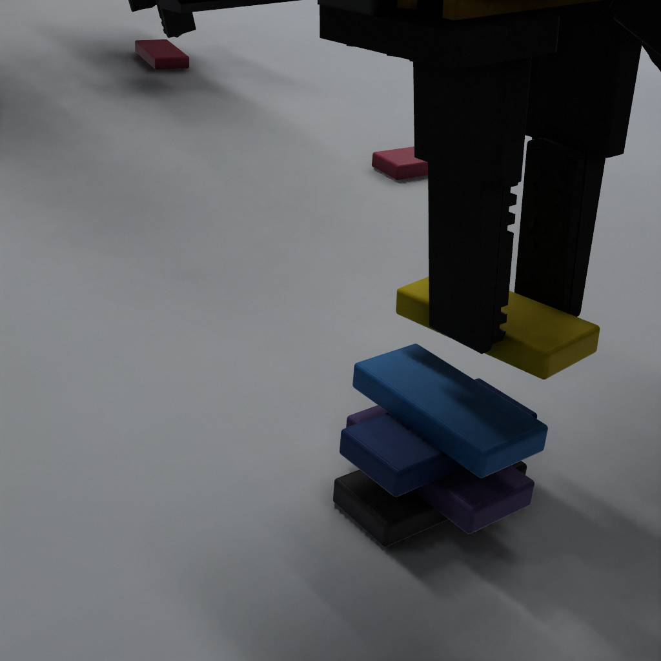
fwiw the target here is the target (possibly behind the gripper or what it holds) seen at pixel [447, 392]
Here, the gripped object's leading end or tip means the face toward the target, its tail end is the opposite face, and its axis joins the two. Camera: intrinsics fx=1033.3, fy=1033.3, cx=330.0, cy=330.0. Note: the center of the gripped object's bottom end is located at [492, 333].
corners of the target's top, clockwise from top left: [351, 361], [416, 340], [551, 425], [484, 454]
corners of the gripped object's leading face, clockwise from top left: [393, 314], [448, 291], [598, 353], [544, 382]
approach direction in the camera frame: [-0.06, 0.88, 0.47]
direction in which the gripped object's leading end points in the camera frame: [-0.02, 0.89, 0.45]
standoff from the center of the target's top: 10 mm
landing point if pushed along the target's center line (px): [486, 369]
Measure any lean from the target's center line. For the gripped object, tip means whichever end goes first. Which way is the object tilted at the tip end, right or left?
Right
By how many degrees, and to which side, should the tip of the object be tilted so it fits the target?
3° to the left
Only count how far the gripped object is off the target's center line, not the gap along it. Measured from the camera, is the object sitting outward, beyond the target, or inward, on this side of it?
Outward
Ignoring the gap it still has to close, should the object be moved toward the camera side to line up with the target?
Yes
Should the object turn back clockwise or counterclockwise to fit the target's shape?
clockwise
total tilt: 3 degrees
